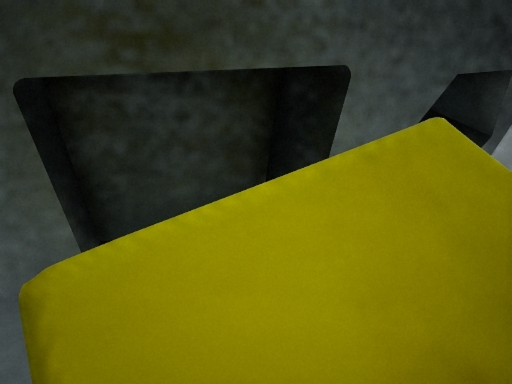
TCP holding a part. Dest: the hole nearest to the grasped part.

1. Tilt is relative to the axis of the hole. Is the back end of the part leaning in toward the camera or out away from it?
away
